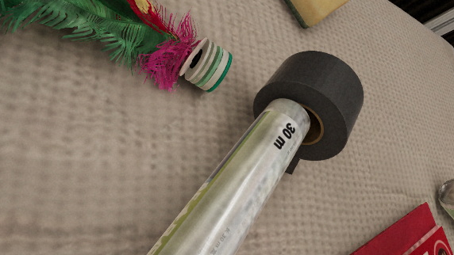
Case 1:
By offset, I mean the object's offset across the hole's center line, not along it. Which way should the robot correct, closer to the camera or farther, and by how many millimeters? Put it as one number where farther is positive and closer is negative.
+3.3 mm
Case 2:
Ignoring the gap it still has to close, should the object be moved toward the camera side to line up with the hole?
No
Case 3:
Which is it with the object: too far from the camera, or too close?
Too close to the camera, 3.3 mm.
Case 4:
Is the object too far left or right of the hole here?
left
